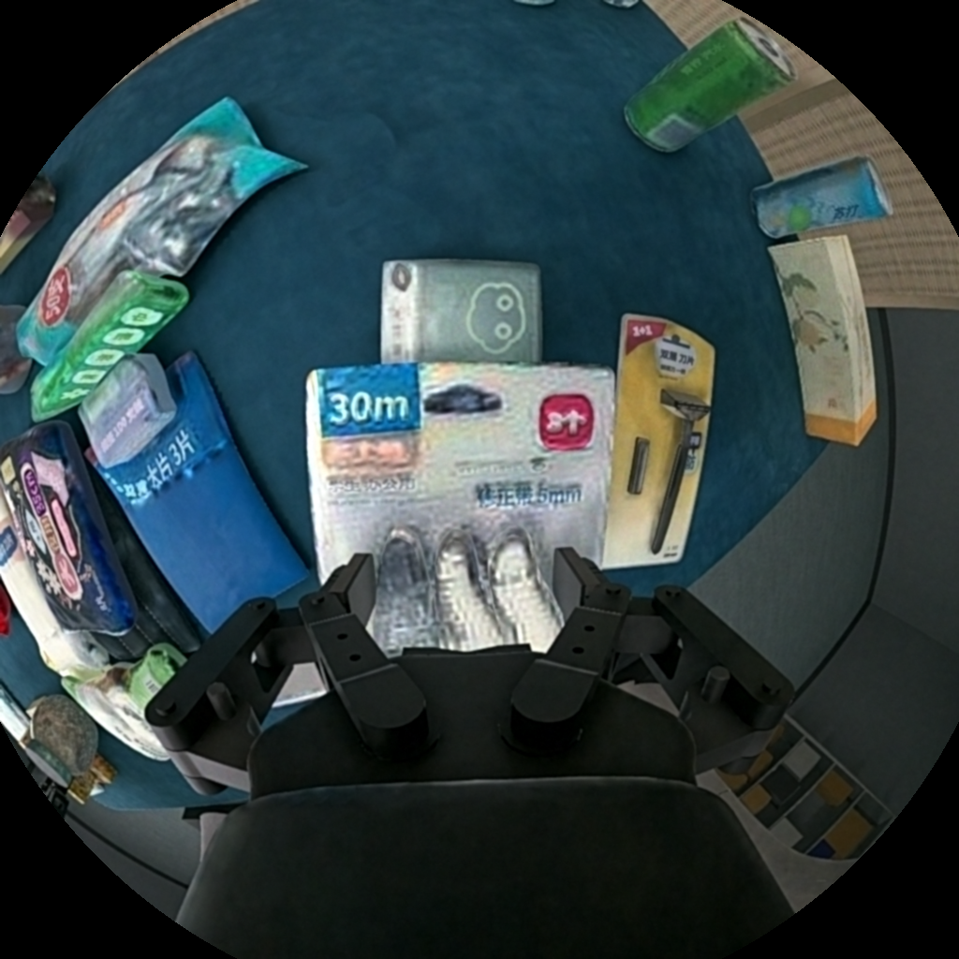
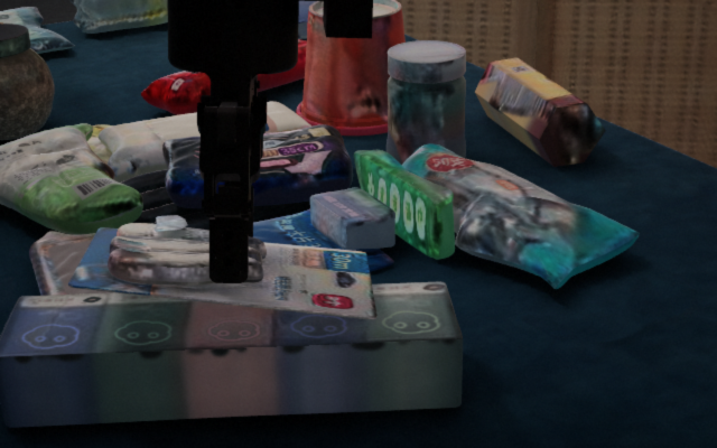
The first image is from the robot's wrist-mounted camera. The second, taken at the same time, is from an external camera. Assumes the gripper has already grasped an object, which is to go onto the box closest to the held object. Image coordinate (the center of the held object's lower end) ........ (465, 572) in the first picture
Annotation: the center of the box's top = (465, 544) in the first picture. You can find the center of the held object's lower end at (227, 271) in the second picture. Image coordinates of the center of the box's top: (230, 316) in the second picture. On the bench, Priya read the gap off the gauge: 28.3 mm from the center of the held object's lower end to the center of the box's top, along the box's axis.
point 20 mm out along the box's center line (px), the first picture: (473, 562)
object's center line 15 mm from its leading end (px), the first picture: (466, 586)
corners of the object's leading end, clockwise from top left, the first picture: (307, 370), (611, 366), (589, 710), (348, 719)
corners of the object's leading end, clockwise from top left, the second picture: (99, 228), (366, 253), (377, 320), (61, 292)
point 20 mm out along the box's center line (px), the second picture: (228, 287)
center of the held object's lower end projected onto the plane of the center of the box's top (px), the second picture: (230, 312)
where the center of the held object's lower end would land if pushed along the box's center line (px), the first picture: (454, 545)

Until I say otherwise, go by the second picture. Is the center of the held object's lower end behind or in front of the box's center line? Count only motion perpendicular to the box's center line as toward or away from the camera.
behind

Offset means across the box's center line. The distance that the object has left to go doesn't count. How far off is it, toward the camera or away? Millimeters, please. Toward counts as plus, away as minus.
-5 mm

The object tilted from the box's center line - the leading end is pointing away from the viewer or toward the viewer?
toward

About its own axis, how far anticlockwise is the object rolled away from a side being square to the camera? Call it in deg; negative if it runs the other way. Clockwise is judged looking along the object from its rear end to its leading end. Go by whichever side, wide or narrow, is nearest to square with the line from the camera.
-2

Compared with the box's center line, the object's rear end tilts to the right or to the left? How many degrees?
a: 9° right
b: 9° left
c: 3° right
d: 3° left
a

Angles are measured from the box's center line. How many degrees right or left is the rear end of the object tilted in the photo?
9° right.

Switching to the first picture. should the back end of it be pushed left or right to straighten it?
right

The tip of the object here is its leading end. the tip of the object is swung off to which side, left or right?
right

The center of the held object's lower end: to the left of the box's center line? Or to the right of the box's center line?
left
